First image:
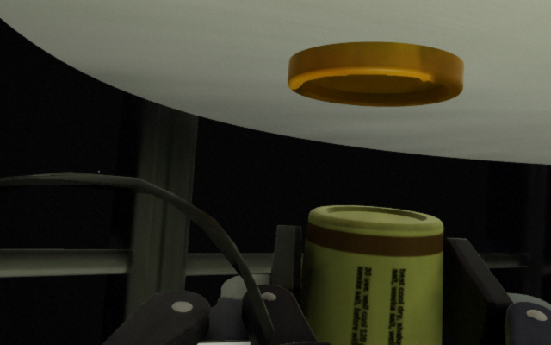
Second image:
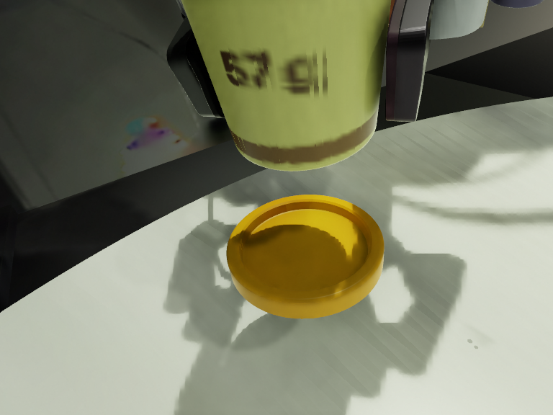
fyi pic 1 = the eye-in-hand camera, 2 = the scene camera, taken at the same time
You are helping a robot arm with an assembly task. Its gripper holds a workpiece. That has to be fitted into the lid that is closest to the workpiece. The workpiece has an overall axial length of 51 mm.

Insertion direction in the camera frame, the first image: [0.07, -1.00, 0.06]

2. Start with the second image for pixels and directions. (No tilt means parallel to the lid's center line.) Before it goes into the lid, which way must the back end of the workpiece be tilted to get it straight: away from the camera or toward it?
The back end must be tilted 7° away from the camera.

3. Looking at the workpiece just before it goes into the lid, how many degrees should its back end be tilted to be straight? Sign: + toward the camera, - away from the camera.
-7°
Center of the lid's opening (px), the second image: (303, 238)
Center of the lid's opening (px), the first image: (372, 90)
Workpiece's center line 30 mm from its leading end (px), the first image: (368, 317)
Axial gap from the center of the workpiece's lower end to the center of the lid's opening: 35.8 mm
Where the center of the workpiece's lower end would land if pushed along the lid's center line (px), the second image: (312, 231)
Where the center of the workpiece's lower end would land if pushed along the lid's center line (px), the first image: (382, 88)
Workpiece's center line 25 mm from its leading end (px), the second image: (292, 33)
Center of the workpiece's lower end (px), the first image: (375, 213)
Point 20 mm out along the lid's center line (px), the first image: (368, 158)

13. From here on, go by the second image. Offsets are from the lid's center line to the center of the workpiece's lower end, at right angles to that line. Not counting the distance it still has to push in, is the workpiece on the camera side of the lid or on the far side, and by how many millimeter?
On the far side, 3.1 mm.

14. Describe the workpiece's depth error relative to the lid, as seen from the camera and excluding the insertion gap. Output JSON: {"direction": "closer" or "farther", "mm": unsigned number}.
{"direction": "farther", "mm": 3.1}

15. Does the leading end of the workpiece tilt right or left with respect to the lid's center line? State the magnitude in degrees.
Right, 2°

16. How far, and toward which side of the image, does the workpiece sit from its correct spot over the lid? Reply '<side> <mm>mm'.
right 3.4mm

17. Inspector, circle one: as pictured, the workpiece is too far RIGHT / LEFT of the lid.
Right
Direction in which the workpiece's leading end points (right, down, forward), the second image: [0.15, 0.71, 0.68]
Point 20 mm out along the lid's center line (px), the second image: (297, 187)
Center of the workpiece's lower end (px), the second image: (303, 130)

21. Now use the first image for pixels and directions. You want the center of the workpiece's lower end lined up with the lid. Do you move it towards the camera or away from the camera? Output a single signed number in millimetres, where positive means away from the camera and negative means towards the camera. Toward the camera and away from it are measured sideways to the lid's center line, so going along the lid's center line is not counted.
3.6

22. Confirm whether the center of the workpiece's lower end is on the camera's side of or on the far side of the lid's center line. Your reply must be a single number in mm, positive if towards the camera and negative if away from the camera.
3.6
